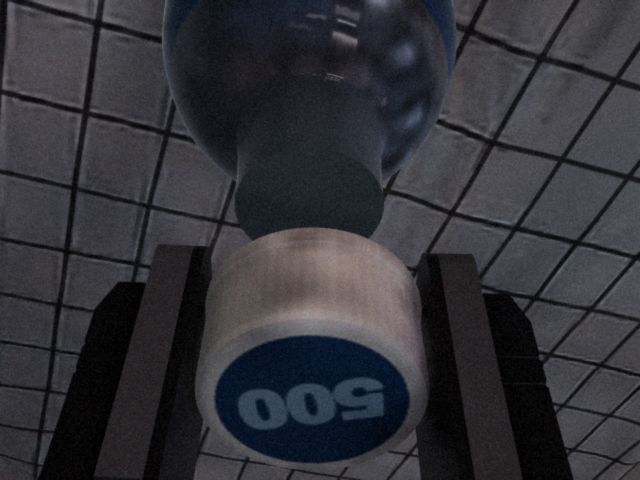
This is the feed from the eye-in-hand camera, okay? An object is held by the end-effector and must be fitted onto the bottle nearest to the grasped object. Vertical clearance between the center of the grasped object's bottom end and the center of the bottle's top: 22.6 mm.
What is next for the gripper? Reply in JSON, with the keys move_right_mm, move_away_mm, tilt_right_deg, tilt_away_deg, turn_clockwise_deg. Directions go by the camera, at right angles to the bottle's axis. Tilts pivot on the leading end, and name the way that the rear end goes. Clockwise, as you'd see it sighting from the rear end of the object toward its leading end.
{"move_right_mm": -0.6, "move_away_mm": -0.2, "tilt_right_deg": 1, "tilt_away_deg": 6, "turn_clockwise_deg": 0}
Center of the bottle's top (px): (309, 207)
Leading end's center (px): (313, 311)
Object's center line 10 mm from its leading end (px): (312, 363)
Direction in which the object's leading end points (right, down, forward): [0.00, -0.61, 0.79]
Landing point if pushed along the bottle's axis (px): (313, 208)
